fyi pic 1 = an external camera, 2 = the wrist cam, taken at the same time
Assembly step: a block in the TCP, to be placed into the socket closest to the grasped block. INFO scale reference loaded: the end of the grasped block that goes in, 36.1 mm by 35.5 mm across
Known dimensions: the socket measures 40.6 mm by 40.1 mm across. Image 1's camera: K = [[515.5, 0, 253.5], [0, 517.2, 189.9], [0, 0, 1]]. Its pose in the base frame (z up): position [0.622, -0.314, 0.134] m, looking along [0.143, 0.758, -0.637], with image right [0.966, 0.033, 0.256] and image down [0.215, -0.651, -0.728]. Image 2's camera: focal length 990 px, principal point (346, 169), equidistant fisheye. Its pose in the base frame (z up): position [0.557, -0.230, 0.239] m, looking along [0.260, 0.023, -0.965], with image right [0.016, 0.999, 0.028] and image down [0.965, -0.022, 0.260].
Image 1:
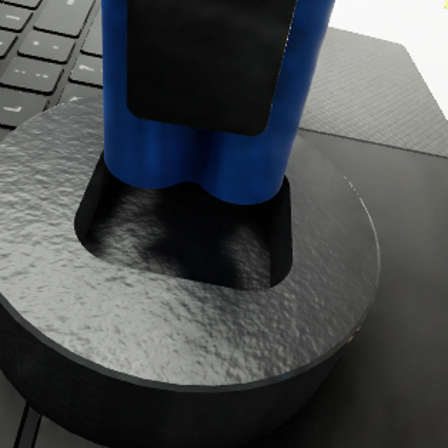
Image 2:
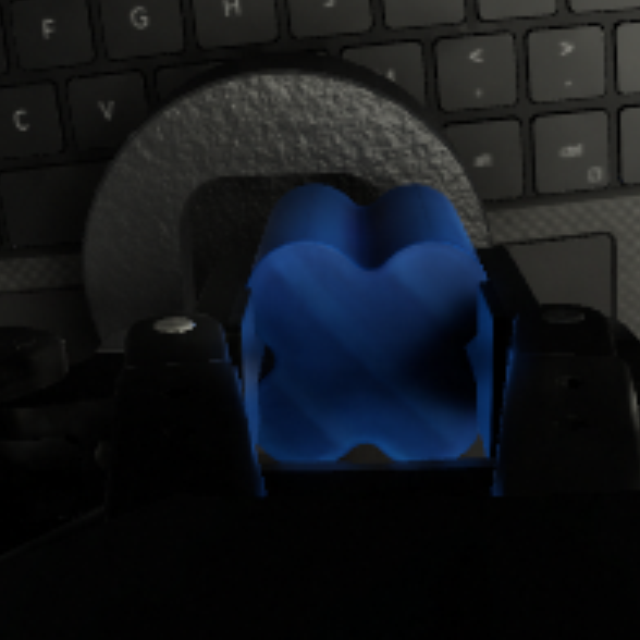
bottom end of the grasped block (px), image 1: (200, 141)
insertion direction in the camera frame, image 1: [-0.26, 0.73, 0.64]

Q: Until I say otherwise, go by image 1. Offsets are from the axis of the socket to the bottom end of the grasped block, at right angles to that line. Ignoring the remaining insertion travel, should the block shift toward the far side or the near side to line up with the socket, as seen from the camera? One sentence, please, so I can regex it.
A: It should shift toward the near side.

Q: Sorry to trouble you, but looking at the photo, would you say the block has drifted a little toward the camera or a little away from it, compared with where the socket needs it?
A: away
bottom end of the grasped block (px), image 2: (363, 278)
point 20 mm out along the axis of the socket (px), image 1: (214, 117)

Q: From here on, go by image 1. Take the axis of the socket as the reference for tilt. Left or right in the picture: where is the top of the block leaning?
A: Left

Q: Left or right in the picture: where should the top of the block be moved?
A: Right
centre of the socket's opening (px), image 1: (194, 199)
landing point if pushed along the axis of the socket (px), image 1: (197, 155)
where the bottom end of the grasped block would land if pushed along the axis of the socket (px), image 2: (362, 270)
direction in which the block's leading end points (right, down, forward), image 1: [-0.17, 0.73, 0.66]

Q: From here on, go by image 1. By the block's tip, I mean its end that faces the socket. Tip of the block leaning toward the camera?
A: No
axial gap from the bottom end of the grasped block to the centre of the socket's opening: 4 mm
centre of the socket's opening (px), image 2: (286, 277)
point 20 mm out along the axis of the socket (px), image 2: (283, 320)
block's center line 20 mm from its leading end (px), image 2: (365, 312)
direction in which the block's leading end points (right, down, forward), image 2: [0.00, -0.18, 0.98]

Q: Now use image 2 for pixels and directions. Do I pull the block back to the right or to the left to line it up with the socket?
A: left

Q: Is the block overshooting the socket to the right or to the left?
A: right
